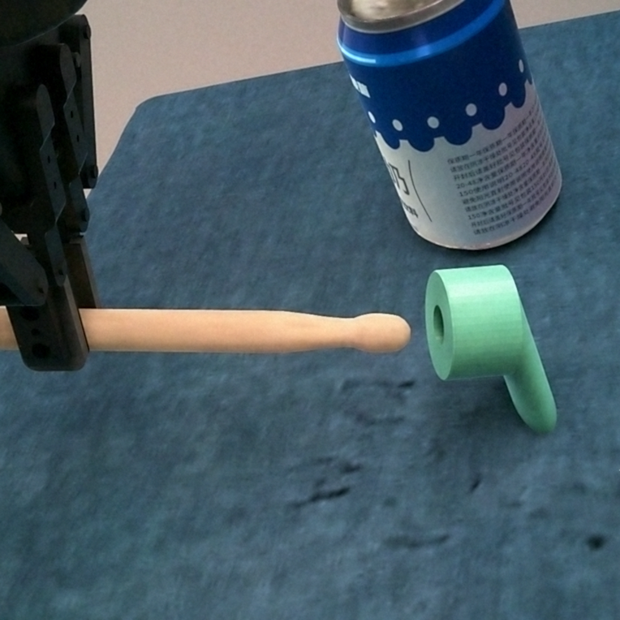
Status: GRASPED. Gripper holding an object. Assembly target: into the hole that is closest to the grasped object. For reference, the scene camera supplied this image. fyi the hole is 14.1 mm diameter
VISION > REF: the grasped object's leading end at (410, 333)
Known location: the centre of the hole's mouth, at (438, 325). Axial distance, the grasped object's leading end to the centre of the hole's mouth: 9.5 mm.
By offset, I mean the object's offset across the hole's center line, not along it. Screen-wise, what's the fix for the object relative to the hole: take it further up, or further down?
Take it further up on the screen.

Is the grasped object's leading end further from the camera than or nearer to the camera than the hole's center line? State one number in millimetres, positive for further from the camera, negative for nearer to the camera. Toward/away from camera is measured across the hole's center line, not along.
2.0

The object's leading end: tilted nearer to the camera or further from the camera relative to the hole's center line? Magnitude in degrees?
15° nearer

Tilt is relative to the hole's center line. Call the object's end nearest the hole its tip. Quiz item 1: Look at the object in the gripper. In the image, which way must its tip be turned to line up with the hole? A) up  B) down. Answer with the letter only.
A

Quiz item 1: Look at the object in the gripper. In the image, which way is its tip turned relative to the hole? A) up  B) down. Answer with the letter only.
B

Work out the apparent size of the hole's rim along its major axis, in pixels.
42

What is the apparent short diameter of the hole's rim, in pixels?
10

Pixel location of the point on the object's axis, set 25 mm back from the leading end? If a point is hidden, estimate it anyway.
(336, 332)

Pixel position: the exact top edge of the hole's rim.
(436, 304)

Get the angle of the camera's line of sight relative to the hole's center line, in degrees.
76

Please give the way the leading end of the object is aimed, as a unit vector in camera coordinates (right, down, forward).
[0.99, 0.01, -0.12]

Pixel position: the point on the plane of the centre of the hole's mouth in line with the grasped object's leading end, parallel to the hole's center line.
(437, 331)

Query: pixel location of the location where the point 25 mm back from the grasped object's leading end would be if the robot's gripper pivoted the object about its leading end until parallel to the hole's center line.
(337, 339)
